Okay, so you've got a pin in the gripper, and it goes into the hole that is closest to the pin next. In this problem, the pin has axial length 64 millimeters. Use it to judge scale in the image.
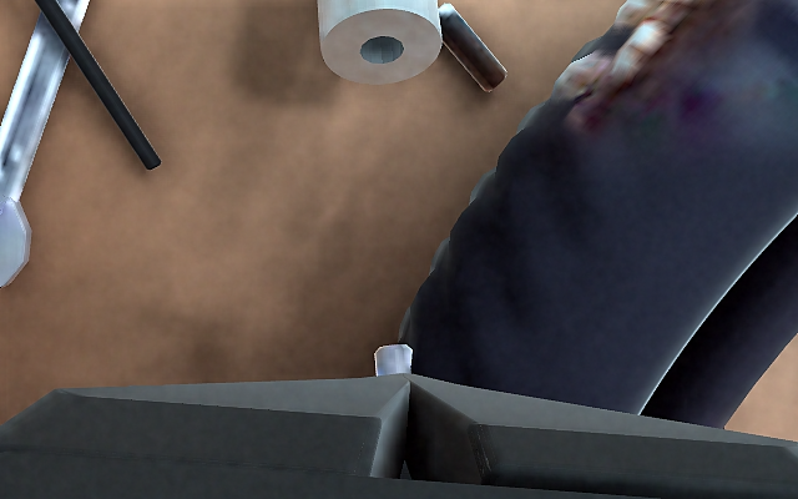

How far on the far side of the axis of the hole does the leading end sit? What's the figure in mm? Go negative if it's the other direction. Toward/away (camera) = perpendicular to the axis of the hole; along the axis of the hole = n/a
+8.6

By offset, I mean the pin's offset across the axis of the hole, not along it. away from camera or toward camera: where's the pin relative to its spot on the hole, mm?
away from camera, 8.6 mm

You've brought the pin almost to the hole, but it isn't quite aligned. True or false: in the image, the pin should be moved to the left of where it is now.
False

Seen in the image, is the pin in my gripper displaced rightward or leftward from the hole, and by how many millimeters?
Leftward, 3.5 mm

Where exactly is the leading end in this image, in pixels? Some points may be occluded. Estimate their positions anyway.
[392, 346]

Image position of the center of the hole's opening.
[381, 50]

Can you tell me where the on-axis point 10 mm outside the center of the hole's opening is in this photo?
[386, 91]

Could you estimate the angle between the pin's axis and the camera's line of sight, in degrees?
84

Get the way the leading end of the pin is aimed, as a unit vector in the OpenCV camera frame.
[-0.10, -0.96, 0.28]

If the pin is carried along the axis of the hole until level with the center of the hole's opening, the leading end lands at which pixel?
[368, 75]
